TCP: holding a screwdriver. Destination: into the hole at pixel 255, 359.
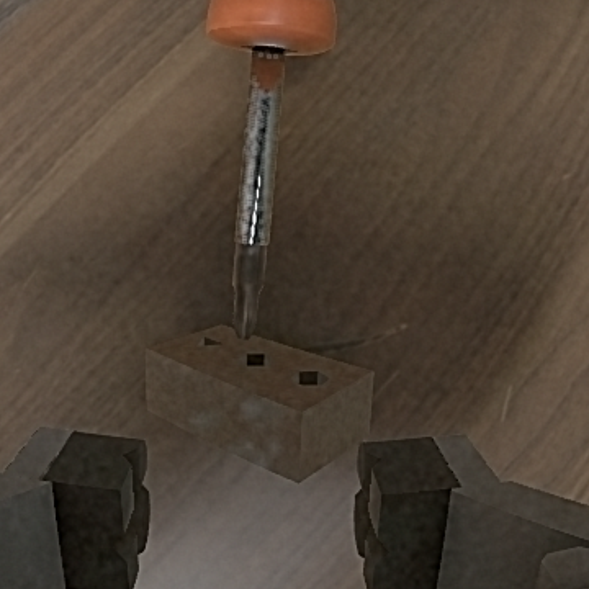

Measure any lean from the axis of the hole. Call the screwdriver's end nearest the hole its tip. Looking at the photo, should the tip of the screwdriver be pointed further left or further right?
It should be pointed further right.
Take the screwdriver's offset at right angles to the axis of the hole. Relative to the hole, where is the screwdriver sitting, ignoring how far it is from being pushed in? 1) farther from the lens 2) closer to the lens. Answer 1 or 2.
2
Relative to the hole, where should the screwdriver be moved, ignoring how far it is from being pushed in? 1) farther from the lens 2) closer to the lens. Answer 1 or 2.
1
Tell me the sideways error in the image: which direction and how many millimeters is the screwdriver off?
Left, 3.2 mm
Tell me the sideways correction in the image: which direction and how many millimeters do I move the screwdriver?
Right, 3.2 mm
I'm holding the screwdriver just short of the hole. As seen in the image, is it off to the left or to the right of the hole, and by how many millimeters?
To the left, 3.2 mm
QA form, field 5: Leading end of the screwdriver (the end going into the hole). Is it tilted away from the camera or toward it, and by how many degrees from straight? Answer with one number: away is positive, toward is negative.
-5.4°
